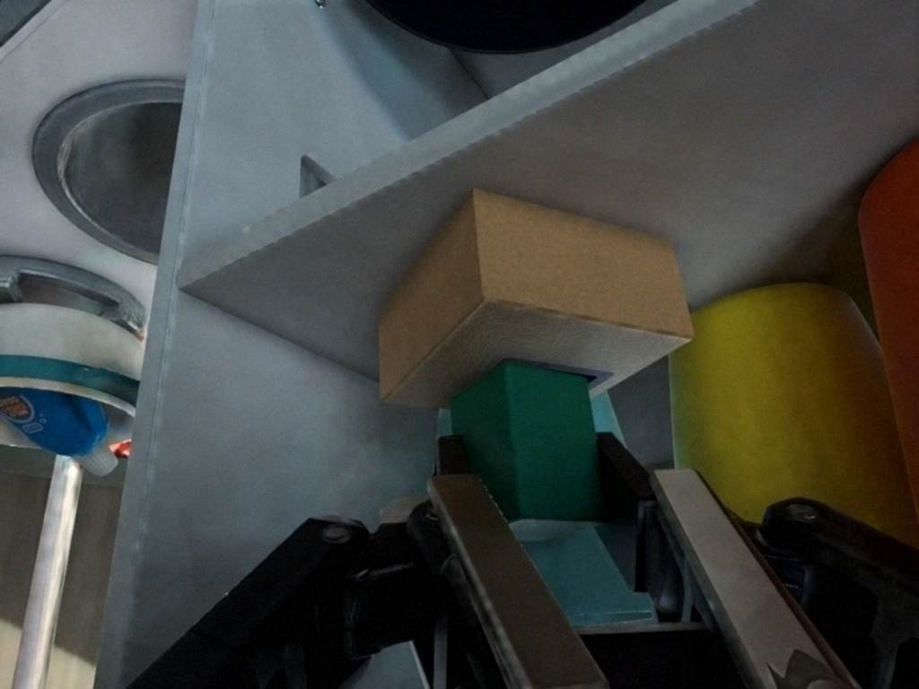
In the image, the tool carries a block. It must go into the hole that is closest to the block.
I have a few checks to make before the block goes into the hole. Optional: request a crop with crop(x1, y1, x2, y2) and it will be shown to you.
crop(350, 290, 640, 580)
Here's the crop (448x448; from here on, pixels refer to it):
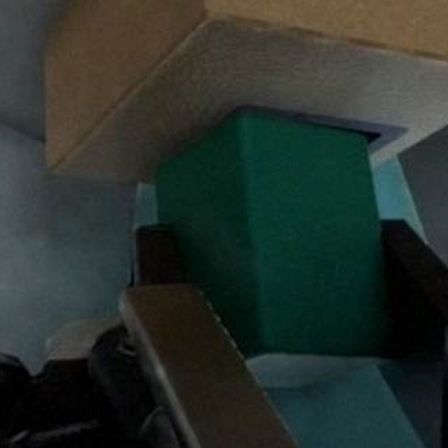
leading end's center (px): [257, 149]
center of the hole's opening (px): [277, 153]
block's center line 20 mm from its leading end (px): [271, 268]
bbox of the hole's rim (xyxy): [174, 114, 385, 187]
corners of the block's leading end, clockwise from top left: [149, 166], [239, 107], [369, 133], [272, 184]
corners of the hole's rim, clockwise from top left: [174, 172], [248, 114], [385, 133], [300, 187]
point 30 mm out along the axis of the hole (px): [297, 326]
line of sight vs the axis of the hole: 69°
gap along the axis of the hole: 2.3 mm
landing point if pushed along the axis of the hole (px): [256, 136]

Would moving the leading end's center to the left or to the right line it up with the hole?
right

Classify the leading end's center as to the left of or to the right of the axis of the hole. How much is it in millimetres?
3.2 mm left

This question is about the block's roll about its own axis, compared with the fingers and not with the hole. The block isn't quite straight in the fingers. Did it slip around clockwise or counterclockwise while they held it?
It slipped around clockwise, 27 degrees.

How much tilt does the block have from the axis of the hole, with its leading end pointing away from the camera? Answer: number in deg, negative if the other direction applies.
-1

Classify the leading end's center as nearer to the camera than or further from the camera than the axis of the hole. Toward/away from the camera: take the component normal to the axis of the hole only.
nearer

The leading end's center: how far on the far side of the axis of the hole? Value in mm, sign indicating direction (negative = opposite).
-8.8

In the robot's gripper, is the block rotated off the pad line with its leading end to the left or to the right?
left

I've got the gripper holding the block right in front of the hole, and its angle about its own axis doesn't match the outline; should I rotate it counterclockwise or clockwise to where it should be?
Rotate it 6° counterclockwise.

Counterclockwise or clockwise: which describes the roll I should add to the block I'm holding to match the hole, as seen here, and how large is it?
Counterclockwise, 6°.
